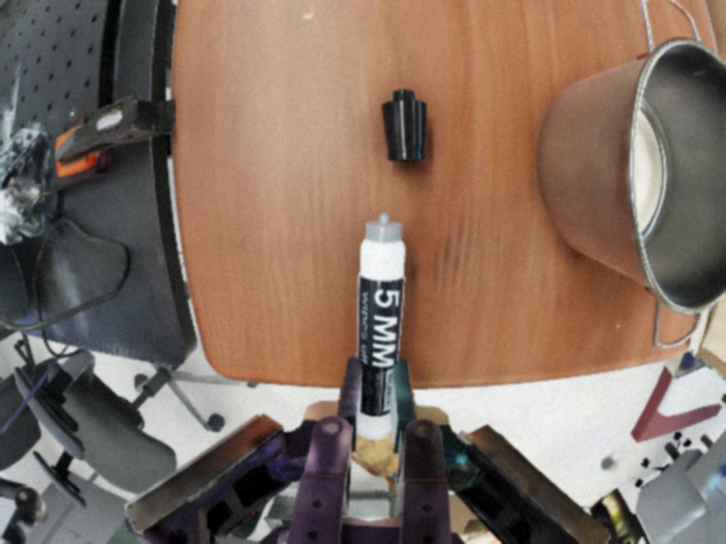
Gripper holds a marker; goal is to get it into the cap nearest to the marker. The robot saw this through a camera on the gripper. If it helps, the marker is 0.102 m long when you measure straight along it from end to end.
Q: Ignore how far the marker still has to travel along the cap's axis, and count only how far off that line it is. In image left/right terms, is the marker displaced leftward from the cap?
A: Yes
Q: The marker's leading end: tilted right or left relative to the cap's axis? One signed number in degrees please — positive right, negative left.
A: 4
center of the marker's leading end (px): (384, 213)
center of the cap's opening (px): (406, 160)
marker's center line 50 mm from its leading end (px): (378, 336)
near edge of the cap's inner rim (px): (407, 160)
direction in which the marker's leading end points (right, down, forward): [0.03, -0.95, -0.30]
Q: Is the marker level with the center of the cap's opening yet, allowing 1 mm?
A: no
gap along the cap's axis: 19.3 mm
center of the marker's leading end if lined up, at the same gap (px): (408, 207)
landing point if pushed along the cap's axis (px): (382, 160)
